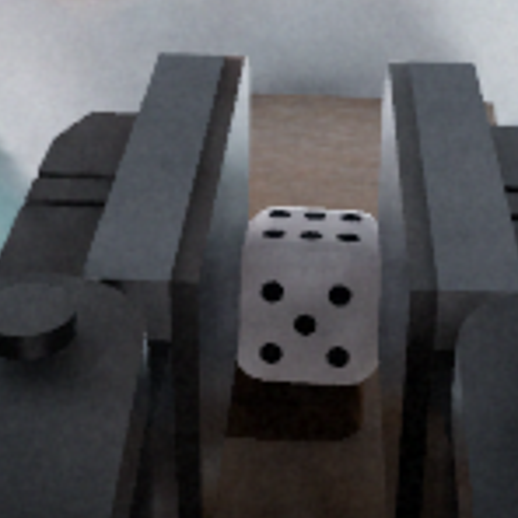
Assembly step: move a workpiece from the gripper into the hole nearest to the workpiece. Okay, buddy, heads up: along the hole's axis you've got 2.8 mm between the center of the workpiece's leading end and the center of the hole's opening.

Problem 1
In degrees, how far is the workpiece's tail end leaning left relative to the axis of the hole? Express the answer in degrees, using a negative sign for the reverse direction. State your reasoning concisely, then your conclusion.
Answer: Leading end at (309, 360)
10 mm back along its center line: (312, 250)
If it were straight, that would be at (312, 259)
The difference has a component of 0.0 px right
At about 12.29 px/mm, that's 0.0 / 12.29 = 0.0 mm
Its tail end leans asin(0.0 / 10) = 0° that way
So: 0
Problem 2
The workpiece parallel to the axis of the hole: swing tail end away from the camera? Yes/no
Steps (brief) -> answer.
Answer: If it were straight, the workpiece would be seen about 55° from end-on
It's seen about 64° from end-on
Its tail end leans 64 - 55 = 9° away from the camera, so its leading end points toward the camera
So: no
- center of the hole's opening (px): (279, 387)
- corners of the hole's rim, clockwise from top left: (203, 336), (363, 343), (362, 443), (185, 436)
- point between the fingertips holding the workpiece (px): (312, 208)
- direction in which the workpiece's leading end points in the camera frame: [-0.03, 0.93, 0.36]
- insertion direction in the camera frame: [-0.03, 0.87, 0.50]
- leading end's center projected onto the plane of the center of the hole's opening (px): (308, 387)
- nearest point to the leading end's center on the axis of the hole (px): (279, 360)
